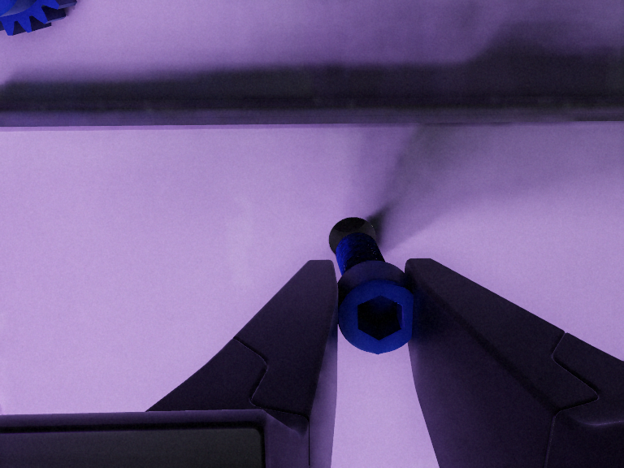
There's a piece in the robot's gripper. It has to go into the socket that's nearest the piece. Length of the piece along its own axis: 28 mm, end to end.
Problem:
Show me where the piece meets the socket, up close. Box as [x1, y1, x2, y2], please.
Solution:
[260, 190, 450, 380]
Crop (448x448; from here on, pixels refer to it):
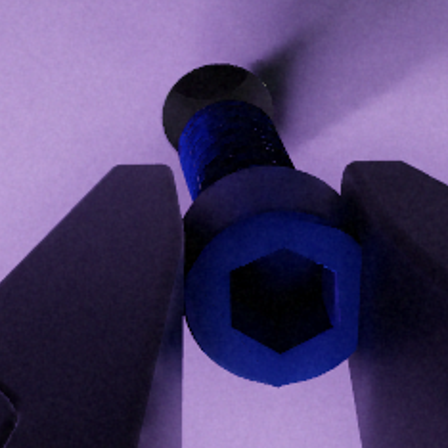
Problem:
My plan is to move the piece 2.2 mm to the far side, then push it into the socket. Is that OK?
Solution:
Not yet. That move goes the wrong way. Swing the piece's tail end 4° to the far side, pivoting on its leading end. Move the piece 2.2 mm to the near side. Then guide it straight in.
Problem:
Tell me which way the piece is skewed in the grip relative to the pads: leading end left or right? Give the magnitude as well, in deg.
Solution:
0°
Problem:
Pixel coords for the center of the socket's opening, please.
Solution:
[218, 116]
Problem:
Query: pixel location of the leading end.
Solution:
[228, 144]
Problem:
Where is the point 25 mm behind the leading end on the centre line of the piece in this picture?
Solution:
[259, 279]
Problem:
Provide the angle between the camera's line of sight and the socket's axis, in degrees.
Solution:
24°
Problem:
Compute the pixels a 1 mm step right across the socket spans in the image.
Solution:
12.2
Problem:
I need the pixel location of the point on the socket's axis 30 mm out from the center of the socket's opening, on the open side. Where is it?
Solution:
[257, 303]
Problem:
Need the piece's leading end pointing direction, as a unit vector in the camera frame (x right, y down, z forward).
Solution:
[-0.02, -0.33, 0.94]
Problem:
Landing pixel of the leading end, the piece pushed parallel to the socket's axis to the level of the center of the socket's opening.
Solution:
[226, 138]
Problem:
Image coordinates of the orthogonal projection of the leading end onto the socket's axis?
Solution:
[219, 121]
